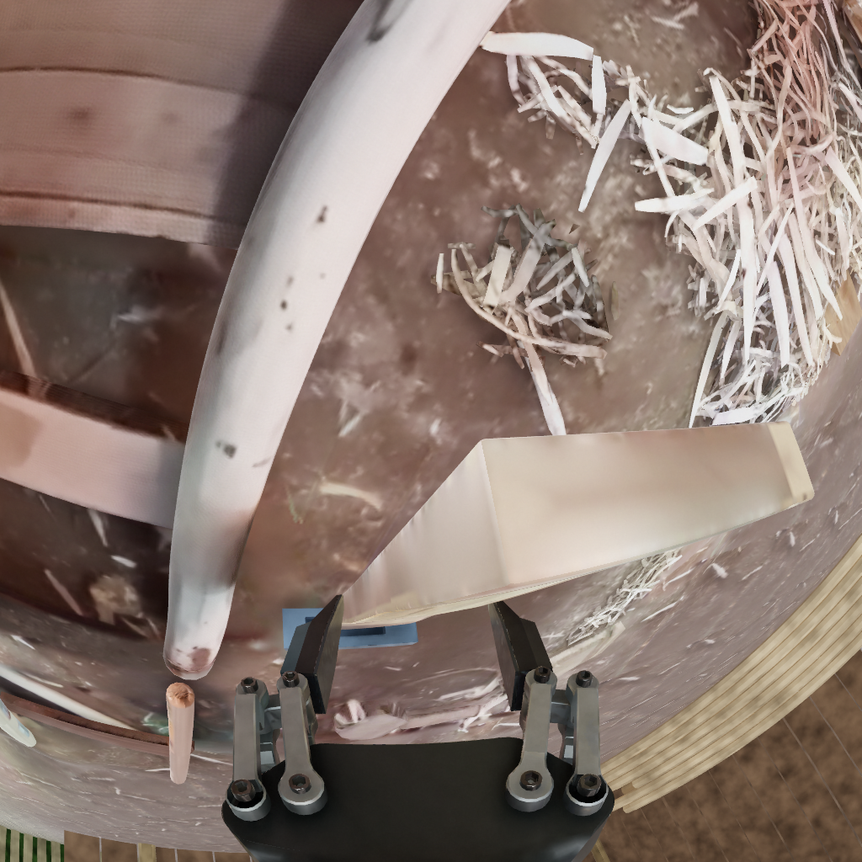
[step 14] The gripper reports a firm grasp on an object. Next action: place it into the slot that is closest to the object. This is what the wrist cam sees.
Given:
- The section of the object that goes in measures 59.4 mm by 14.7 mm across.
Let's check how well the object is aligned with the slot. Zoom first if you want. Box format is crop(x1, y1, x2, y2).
crop(230, 470, 470, 710)
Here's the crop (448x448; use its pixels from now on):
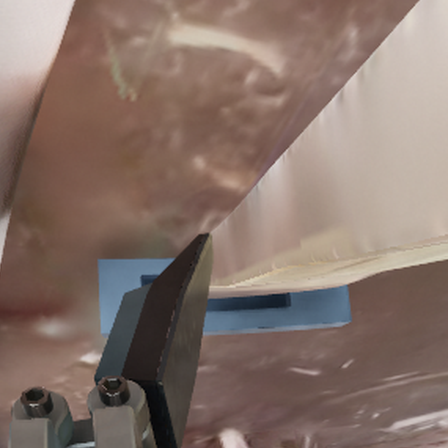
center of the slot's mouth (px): (216, 292)
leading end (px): (264, 277)
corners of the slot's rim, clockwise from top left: (140, 274), (287, 269), (291, 307), (142, 313)
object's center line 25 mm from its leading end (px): (273, 274)
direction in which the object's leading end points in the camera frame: [-0.26, 0.44, 0.86]
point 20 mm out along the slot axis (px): (219, 285)
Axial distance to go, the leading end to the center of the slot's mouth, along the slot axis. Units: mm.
Can't tell exactly from nearly end-on: about 0 to 32 mm. A look from the side would settle it.
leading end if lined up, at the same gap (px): (217, 288)
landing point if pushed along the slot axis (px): (261, 281)
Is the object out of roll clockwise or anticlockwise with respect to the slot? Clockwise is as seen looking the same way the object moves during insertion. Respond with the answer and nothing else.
anticlockwise
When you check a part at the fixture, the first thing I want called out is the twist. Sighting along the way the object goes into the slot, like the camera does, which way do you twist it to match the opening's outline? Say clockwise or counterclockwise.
clockwise
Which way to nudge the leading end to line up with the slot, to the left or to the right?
left
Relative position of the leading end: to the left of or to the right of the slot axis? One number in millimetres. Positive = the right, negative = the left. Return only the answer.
+18
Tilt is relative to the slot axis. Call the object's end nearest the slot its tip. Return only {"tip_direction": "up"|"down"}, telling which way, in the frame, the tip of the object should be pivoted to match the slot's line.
{"tip_direction": "down"}
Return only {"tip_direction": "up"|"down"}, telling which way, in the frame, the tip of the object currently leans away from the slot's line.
{"tip_direction": "up"}
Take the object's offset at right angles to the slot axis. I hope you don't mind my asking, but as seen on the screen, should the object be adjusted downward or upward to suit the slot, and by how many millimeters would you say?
Downward, 6 mm
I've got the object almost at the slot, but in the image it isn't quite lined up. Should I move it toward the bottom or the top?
bottom
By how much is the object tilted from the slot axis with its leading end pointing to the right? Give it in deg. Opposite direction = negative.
-1
